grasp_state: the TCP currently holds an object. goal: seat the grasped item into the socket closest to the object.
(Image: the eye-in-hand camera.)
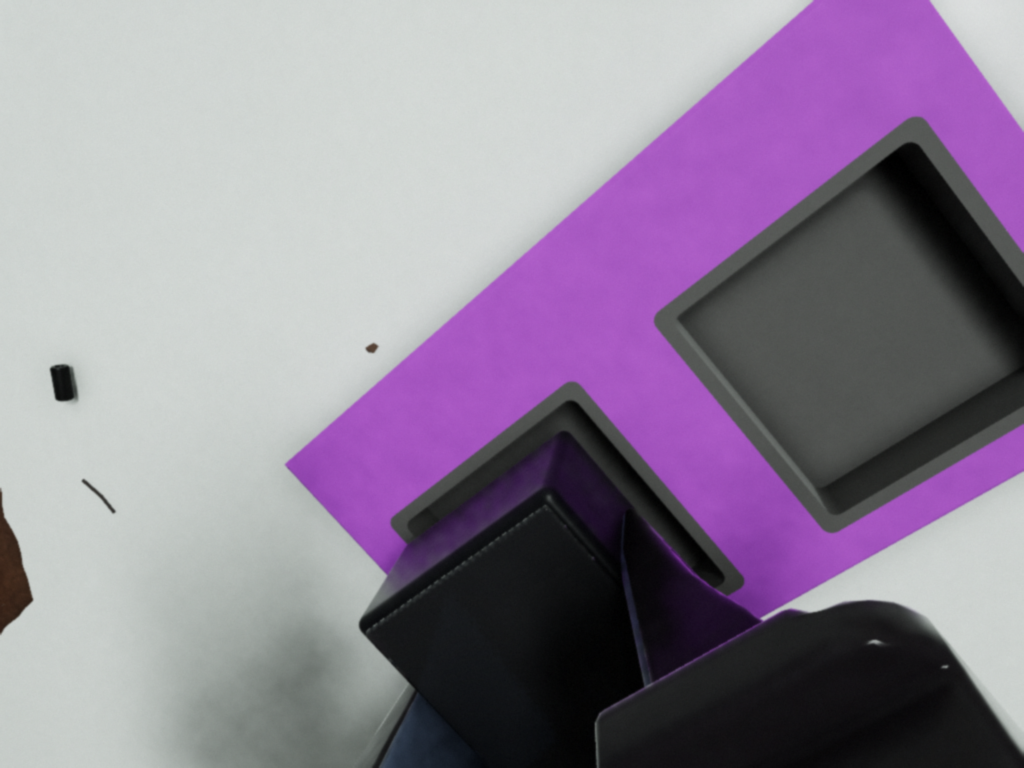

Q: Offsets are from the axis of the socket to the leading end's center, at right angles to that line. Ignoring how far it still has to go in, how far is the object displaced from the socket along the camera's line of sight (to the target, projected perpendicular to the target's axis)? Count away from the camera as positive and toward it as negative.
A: +3.5 mm

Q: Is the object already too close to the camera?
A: No
